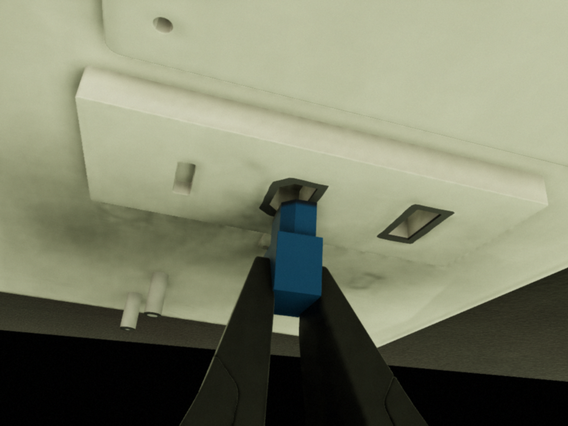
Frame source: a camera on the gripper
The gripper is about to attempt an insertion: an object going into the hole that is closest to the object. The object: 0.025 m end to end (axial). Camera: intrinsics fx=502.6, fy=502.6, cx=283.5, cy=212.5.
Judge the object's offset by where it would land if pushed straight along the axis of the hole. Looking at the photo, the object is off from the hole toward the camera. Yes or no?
No
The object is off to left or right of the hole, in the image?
Right
